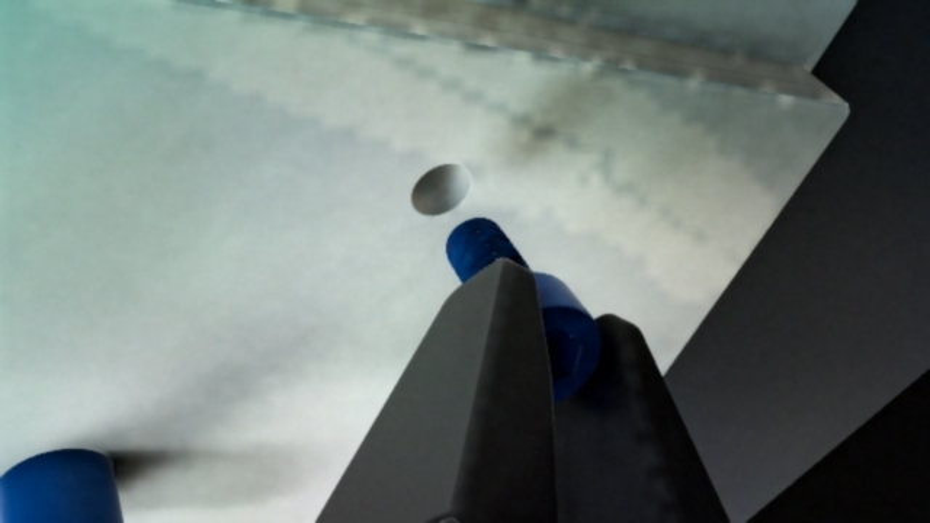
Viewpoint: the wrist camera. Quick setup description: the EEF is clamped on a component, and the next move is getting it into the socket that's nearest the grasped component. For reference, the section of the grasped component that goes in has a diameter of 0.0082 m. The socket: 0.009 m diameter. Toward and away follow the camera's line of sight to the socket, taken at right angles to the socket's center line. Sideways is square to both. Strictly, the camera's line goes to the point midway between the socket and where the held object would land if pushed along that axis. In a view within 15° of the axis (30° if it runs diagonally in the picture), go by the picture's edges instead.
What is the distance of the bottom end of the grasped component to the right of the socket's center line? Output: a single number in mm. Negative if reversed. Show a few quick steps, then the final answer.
Leading end at x=473, y=243, socket at x=442, y=190
Gap along the axis ≈ 11.0 mm
Pushed straight in, it lands at x=441, y=193
Its miss has a component of 1.9 px to the left
Scale that way ≈ 7.07 px/mm
Offset = 1.9 / 7.07 = 0.3 mm
=> -0.3
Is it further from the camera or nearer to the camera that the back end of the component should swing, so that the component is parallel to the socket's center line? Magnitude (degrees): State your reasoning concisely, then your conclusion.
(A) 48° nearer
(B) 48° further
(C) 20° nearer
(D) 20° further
If it were straight, the component would be seen about 50° from end-on
It's seen about 30° from end-on
Its back end leans 50 - 30 = 20° nearer to the camera, so its leading end points further from the camera
=> D
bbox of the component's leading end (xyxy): [444, 215, 502, 270]
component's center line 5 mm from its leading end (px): x=484, y=259
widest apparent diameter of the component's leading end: 61 px
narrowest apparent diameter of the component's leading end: 53 px
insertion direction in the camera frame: [-0.41, -0.66, 0.63]
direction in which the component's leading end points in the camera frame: [-0.27, -0.44, 0.86]
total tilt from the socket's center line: 20°
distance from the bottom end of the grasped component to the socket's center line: 0.4 mm
